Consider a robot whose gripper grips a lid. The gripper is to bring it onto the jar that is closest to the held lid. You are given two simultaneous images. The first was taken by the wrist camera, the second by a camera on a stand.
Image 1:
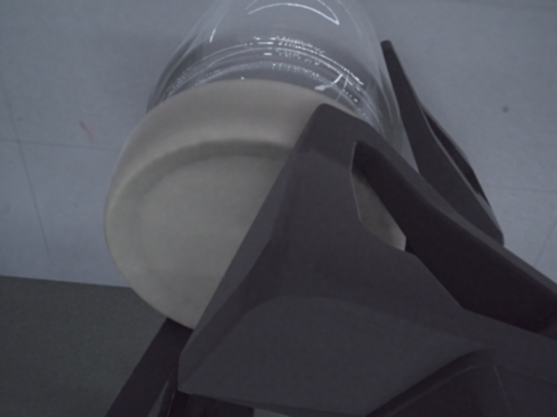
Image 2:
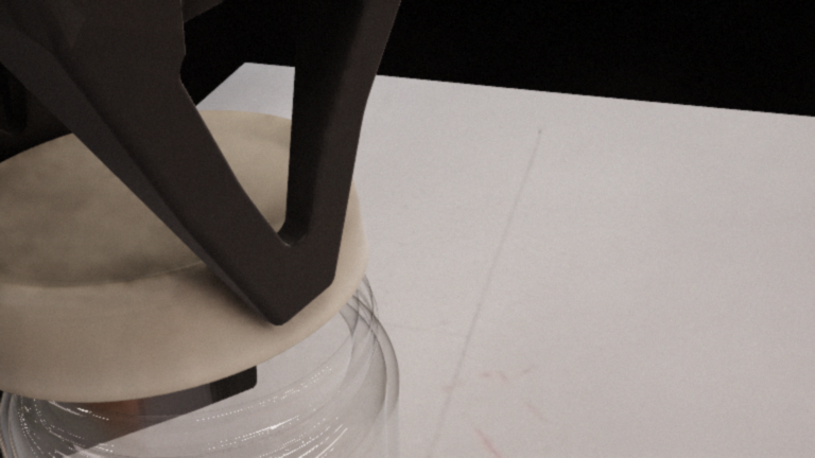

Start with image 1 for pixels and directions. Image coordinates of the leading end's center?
(259, 210)
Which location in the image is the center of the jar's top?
(266, 182)
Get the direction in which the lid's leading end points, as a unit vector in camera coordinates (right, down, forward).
[0.09, -0.65, 0.75]
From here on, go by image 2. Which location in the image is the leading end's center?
(164, 271)
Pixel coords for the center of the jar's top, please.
(194, 302)
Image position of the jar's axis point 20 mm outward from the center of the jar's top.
(182, 217)
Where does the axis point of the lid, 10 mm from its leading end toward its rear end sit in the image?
(154, 228)
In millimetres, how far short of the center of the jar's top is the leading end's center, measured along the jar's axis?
5.6 mm
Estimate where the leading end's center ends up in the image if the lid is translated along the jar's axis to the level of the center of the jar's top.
(168, 293)
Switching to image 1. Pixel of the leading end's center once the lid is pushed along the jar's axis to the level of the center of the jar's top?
(260, 199)
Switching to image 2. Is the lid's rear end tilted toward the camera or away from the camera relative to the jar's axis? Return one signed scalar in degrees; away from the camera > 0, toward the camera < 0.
3
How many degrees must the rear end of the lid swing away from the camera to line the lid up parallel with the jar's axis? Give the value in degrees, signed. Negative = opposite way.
-3
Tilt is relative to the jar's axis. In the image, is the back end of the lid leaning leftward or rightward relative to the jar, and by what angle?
Leftward, 4°
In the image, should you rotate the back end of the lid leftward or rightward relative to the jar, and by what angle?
Rightward, 4°
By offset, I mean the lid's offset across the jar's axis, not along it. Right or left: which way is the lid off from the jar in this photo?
It's off to the left.
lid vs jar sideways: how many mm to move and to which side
5.0 mm, right
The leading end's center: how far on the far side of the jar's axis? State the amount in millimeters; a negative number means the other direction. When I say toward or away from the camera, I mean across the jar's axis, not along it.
4.6
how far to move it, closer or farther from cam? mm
closer, 4.6 mm
